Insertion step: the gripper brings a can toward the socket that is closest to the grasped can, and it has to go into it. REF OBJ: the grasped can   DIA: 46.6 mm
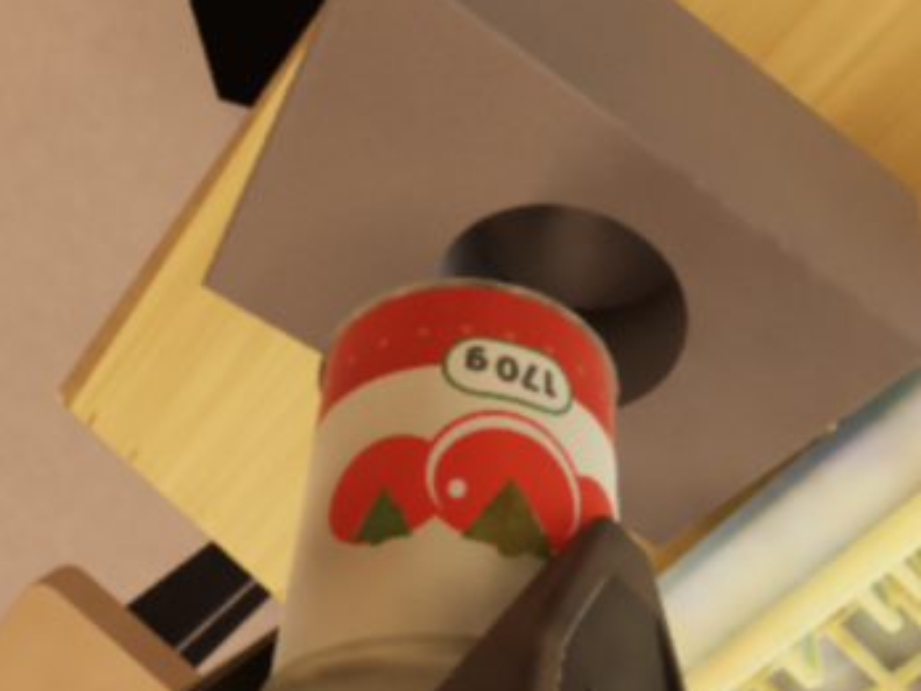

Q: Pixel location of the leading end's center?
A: (468, 396)
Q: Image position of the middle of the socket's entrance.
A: (556, 320)
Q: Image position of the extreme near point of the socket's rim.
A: (591, 210)
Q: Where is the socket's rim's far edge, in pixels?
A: (528, 408)
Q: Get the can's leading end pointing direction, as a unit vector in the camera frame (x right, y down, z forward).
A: [0.03, -0.82, 0.57]
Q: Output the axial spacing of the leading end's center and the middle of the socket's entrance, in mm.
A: 34.3 mm
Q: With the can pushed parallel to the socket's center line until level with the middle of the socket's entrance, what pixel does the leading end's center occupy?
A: (509, 265)
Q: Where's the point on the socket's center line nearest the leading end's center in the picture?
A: (523, 451)
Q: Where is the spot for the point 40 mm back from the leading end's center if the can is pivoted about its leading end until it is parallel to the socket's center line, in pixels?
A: (402, 602)
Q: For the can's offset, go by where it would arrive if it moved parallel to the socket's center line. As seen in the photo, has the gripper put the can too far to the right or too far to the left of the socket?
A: It has put it too far to the left.
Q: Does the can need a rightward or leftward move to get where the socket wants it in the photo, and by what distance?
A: Rightward, 10.9 mm
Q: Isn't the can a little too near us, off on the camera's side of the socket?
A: Yes
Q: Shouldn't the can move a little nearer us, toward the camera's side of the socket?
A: No
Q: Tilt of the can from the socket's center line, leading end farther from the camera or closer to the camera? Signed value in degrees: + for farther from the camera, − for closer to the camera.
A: -1.6
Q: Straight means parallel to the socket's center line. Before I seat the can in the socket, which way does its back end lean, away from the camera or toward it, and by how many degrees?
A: Away from the camera, by 1.6 degrees.
